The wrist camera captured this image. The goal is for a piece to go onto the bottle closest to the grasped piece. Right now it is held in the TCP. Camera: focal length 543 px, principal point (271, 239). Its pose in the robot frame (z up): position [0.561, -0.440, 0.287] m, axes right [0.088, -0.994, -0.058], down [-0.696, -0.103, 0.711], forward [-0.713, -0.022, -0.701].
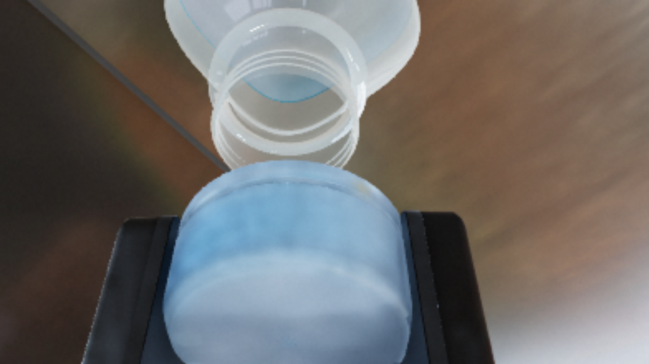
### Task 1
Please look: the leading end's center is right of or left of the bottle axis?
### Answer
right
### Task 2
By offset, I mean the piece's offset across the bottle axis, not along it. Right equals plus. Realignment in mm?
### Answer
-2 mm
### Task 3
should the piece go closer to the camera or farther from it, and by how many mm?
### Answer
farther from the camera, 3 mm
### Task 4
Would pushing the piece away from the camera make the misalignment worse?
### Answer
No
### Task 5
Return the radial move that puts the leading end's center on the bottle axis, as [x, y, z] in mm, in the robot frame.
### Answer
[-2.8, 2.0, 0.0]
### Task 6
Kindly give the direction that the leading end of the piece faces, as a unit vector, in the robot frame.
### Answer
[0.02, 0.00, -1.00]
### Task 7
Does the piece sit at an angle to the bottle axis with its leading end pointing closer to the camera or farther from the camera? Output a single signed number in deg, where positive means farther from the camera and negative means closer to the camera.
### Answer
-1.0
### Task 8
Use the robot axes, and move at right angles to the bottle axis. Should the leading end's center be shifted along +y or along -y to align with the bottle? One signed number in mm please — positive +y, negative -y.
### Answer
2
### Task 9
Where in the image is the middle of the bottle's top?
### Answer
(284, 135)
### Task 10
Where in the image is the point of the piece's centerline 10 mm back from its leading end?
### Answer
(288, 304)
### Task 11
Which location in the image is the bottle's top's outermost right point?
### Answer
(358, 139)
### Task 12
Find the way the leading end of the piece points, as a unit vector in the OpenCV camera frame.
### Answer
[0.06, -0.72, 0.69]
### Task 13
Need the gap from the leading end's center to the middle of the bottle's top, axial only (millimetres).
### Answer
30
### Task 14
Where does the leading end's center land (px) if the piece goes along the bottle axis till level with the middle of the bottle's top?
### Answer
(296, 123)
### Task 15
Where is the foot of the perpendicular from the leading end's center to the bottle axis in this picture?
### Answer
(275, 258)
